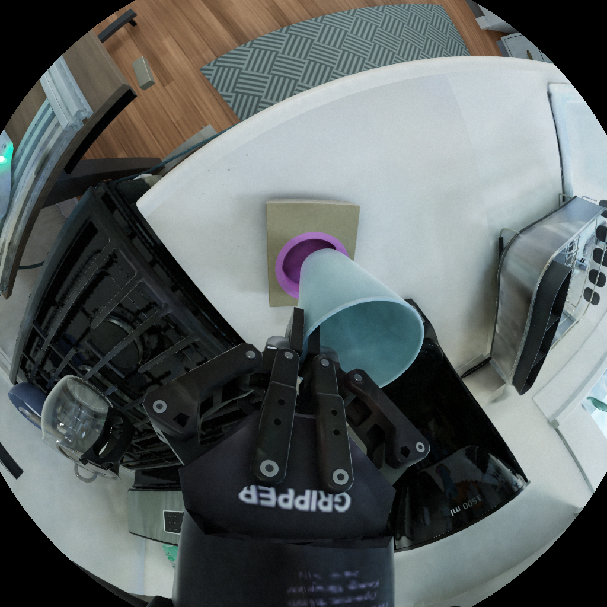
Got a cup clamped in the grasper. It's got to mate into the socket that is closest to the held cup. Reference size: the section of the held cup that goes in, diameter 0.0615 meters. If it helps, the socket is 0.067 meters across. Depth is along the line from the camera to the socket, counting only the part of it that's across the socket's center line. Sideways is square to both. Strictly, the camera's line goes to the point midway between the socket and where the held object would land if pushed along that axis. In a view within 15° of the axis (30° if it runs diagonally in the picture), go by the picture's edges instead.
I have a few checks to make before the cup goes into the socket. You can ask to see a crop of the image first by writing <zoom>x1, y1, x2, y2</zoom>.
<zoom>220, 200, 420, 400</zoom>
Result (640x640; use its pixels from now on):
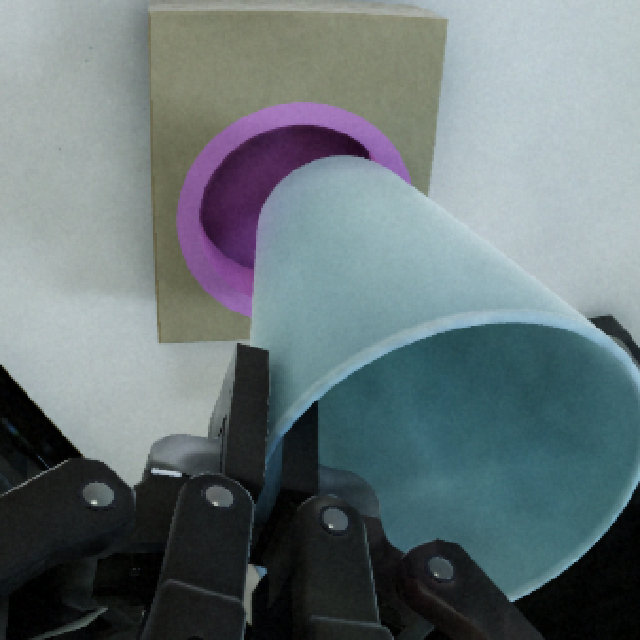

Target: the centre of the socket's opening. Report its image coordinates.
(298, 219)

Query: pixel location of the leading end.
(336, 230)

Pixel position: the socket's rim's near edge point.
(256, 134)

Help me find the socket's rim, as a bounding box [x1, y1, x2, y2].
[198, 124, 392, 305]

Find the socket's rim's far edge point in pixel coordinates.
(334, 295)

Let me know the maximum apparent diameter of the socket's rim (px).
197

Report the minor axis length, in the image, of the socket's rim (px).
177

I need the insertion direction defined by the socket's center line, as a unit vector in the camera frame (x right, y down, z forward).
[-0.13, -0.52, 0.84]

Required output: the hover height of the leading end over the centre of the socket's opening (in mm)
2.2

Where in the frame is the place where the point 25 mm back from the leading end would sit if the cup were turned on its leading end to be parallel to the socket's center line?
(353, 263)

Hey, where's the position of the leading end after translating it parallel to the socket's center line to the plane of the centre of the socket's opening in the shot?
(335, 227)

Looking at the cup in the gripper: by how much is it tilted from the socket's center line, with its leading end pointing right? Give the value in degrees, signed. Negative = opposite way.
0.8

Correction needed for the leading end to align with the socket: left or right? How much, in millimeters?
10.4 mm left

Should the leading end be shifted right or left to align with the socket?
left

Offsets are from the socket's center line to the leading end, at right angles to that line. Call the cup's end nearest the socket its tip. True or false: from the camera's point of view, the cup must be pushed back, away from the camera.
False

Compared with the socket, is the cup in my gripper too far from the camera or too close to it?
It's too far from the camera.

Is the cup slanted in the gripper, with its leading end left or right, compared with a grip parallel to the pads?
left
